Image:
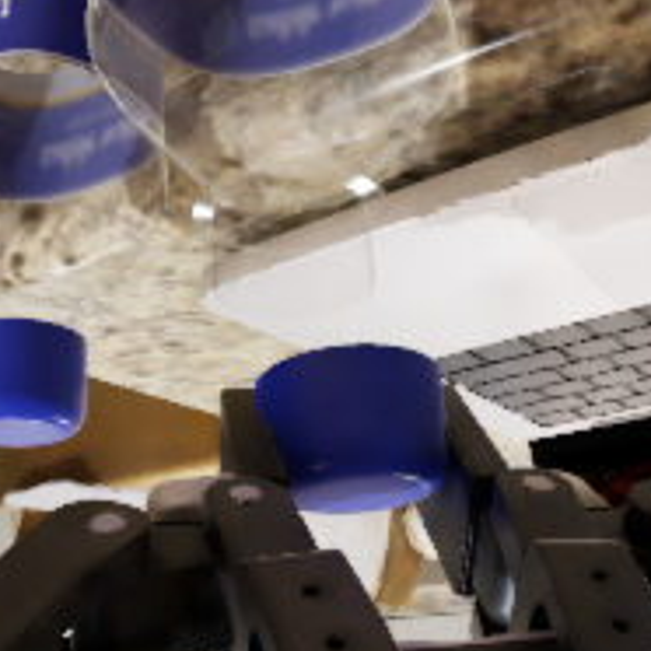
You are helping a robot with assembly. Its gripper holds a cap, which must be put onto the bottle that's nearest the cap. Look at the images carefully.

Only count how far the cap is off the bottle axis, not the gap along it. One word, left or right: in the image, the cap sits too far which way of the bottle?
right
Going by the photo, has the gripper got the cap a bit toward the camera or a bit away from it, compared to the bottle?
A bit away from the camera, 13.5 mm.
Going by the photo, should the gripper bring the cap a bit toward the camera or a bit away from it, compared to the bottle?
A bit toward the camera, 13.5 mm.
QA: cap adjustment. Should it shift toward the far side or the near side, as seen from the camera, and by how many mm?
Near side, 13.5 mm
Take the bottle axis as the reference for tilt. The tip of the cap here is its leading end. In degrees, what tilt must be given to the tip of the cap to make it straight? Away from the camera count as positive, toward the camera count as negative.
-4°
